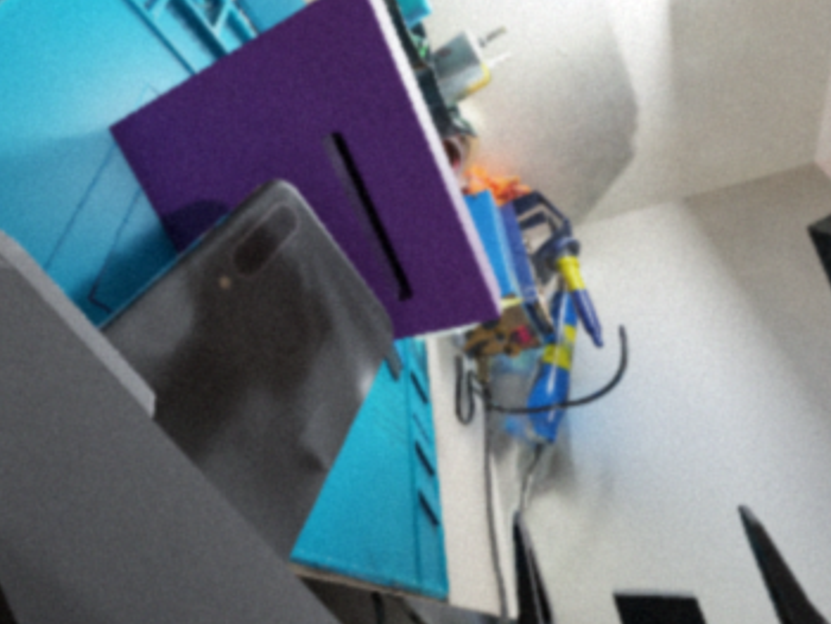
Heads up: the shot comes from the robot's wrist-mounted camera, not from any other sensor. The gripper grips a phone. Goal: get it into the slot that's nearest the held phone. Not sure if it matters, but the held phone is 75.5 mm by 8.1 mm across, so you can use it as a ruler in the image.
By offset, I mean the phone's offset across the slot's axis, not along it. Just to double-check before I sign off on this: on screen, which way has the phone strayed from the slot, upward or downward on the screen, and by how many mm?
Downward, 5.4 mm
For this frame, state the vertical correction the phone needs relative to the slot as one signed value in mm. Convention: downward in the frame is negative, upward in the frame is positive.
+5.4 mm
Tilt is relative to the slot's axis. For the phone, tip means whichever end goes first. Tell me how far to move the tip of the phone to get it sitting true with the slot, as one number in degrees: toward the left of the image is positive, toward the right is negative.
9°
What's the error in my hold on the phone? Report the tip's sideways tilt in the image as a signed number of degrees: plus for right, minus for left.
9°
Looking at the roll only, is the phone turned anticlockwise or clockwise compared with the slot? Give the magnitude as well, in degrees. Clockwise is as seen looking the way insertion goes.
Anticlockwise, 8°
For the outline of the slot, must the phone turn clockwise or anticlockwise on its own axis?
Clockwise
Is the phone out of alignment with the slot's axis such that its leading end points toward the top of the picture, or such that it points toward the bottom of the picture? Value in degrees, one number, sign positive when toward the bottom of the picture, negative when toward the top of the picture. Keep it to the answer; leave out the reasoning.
-13
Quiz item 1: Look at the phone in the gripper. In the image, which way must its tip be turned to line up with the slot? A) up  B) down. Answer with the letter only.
B
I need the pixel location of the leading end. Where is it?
[337, 254]
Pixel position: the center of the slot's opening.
[368, 220]
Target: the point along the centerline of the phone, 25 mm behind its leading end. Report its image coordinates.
[305, 299]
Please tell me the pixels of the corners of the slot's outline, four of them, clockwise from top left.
[319, 137], [339, 128], [415, 297], [395, 302]
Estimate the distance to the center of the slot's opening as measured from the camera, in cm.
18.8 cm
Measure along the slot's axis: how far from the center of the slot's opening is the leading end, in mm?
23.6 mm
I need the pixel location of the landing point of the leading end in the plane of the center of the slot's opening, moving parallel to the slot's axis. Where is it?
[353, 230]
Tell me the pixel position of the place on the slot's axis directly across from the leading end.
[354, 243]
